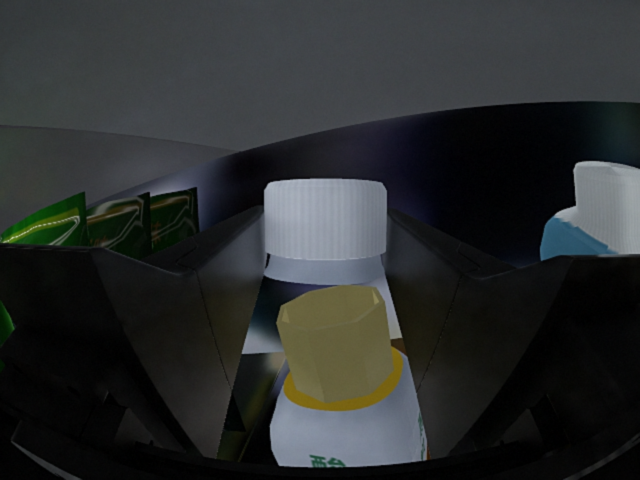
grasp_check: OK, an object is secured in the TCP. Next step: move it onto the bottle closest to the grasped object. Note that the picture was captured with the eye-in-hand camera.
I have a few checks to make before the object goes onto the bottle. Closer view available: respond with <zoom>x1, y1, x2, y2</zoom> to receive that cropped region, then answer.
<zoom>240, 150, 450, 360</zoom>
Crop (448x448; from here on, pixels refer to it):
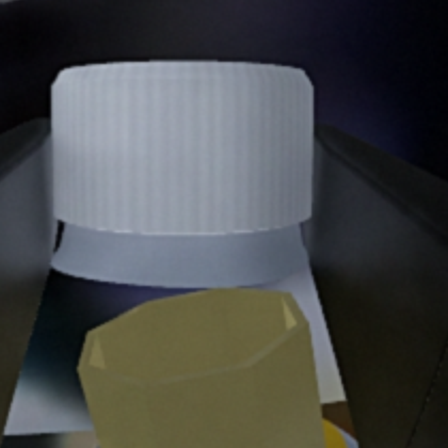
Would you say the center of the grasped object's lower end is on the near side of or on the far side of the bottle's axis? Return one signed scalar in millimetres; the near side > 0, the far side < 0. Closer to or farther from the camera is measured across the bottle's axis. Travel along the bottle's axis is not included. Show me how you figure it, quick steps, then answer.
Lower end at (182, 256), bottle at (191, 328)
Gap along the axis ≈ 6.7 mm
Pushed straight on, it lands at (191, 298)
Its miss has a component of 29.2 px to the far side
Scale that way ≈ 2.51 px/mm
Offset = 29.2 / 2.51 = 11.6 mm
Answer: -11.6
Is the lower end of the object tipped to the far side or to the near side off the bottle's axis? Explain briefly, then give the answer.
If it were straight, the object would be seen about 74° from end-on
It's seen about 78° from end-on
Its back end leans 78 - 74 = 4° to the far side, so its lower end points to the near side
Answer: Near side
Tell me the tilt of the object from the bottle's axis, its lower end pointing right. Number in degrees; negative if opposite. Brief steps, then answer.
Lower end at (182, 256)
20 mm back along its center line: (182, 117)
If it were straight, that would be at (154, 120)
The difference has a component of 28.4 px right
At about 7.11 px/mm, that's 28.4 / 7.11 = 4.0 mm
Its back end leans asin(4.0 / 20) = 12° that way, so its lower end points left
Answer: -12
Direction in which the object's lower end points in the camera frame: [0.00, 0.99, 0.11]
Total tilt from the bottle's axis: 12°
